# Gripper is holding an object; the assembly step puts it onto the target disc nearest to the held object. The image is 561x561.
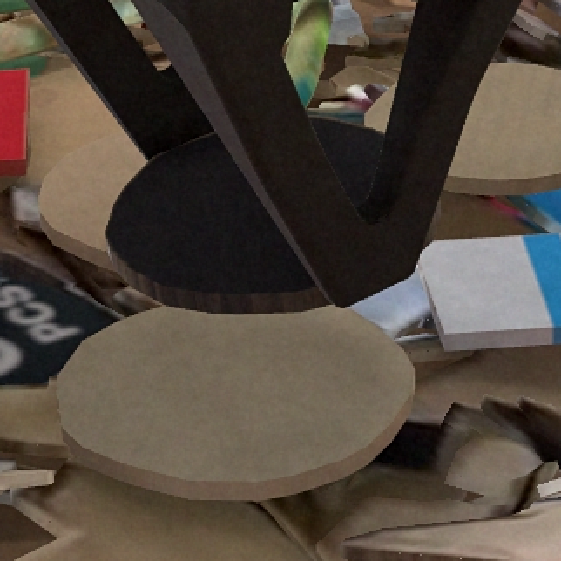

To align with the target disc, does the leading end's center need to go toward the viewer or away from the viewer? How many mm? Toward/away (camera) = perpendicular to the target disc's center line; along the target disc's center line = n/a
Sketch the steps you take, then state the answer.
Leading end at (274, 221), target disc at (234, 381)
Gap along the axis ≈ 31.9 mm
Pushed straight on, it lands at (280, 389)
Its miss has a component of 9.9 px toward the viewer
Scale that way ≈ 3.17 px/mm
Offset = 9.9 / 3.17 = 3.1 mm
=> Away, 3.1 mm
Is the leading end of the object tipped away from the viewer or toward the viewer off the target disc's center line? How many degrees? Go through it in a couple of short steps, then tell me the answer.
If it were straight, the object would be seen about 62° from end-on
It's seen about 58° from end-on
Its upper end leans 62 - 58 = 4° toward the viewer, so its leading end points away from the viewer
=> Away, 4°
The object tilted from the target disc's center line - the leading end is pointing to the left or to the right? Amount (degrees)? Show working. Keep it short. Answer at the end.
Leading end at (274, 221)
10 mm back along its center line: (266, 168)
If it were straight, that would be at (272, 166)
The difference has a component of 6.5 px to the left
At about 6.27 px/mm, that's 6.5 / 6.27 = 1.0 mm
Its upper end leans asin(1.0 / 10) = 6° that way, so its leading end points to the right
=> Right, 6°
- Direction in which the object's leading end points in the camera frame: [0.12, 0.86, 0.50]
